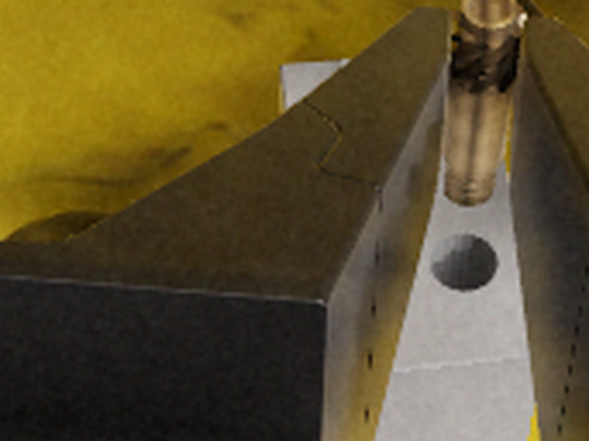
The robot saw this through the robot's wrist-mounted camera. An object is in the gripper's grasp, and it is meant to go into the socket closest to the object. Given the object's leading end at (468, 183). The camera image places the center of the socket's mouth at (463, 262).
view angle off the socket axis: 33°
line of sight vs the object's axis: 34°
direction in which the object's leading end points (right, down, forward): [-0.10, 0.60, 0.80]
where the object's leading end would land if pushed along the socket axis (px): (462, 240)
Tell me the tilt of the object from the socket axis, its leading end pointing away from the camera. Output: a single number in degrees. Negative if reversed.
1
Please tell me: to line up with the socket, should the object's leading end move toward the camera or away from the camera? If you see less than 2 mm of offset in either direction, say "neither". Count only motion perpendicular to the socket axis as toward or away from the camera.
toward
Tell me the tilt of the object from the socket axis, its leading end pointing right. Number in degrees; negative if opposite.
-1
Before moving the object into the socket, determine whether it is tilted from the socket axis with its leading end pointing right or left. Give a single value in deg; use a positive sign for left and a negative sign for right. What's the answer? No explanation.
1
